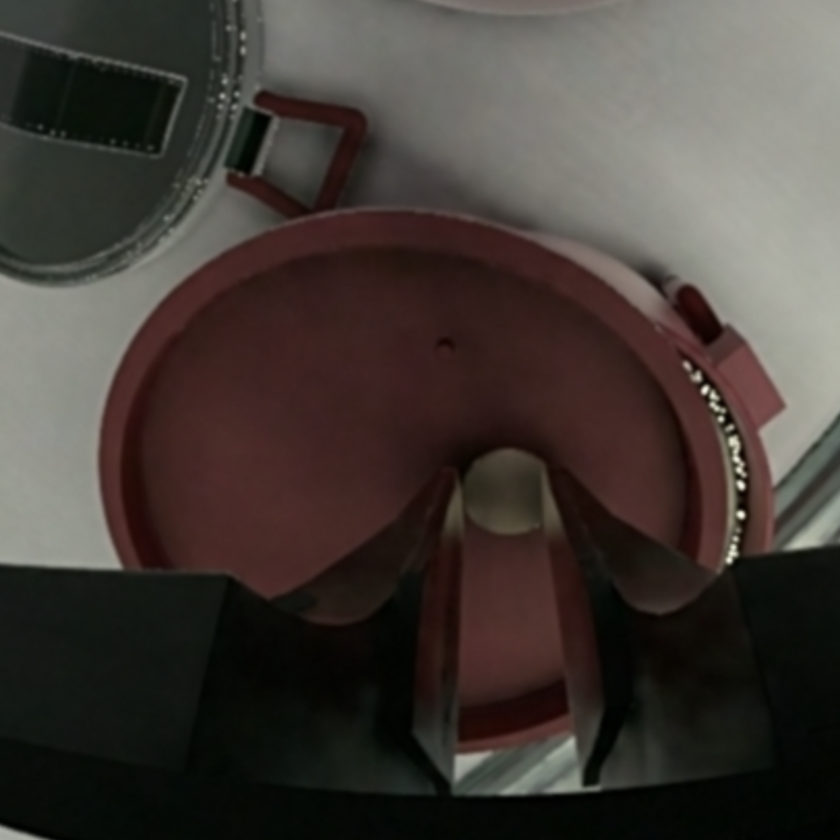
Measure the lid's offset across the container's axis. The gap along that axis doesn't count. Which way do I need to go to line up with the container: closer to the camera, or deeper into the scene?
Deeper into the scene.
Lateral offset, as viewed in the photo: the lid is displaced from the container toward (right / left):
Left
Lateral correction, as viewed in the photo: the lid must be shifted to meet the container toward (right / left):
Right
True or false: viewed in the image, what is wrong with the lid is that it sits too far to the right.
False
